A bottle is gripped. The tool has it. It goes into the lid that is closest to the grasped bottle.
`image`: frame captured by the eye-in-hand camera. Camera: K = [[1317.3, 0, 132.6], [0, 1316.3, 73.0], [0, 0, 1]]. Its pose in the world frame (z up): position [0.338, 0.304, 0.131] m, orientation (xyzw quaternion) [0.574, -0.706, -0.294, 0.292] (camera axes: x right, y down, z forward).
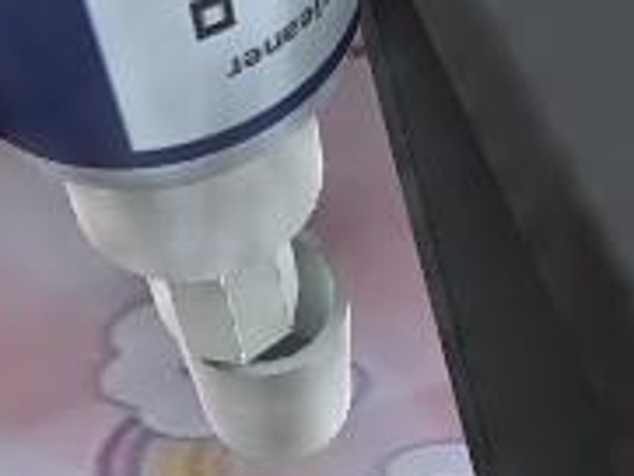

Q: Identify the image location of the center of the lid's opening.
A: [257, 294]
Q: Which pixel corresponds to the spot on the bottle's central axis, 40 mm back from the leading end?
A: [157, 28]
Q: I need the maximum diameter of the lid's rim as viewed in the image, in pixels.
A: 151 px
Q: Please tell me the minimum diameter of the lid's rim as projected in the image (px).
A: 131 px
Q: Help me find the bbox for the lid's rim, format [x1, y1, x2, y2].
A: [183, 230, 334, 362]
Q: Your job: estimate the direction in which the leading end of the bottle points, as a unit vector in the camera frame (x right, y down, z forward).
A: [0.19, 0.65, 0.73]
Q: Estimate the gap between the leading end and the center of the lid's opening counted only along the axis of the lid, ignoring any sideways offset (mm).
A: 2.9 mm
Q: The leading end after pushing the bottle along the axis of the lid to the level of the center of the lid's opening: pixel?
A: [233, 316]
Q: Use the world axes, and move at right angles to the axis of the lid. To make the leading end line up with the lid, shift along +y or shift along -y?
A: -y
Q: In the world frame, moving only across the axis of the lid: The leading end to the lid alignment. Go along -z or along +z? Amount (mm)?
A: -z, 2.1 mm
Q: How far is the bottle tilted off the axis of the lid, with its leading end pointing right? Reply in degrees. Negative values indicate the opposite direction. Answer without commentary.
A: +1
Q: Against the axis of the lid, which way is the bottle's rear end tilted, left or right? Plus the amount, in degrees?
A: Left, 1°
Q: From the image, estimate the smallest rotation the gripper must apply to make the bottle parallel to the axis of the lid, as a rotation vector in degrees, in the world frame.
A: [0, -2, -1]
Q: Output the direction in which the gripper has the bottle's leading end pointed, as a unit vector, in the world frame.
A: [-1.00, -0.02, 0.03]
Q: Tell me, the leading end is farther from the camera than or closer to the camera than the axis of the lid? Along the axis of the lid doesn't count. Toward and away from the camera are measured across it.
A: Closer
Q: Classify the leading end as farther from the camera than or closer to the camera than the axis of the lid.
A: Closer
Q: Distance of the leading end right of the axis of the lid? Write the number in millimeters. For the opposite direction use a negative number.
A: -2.9
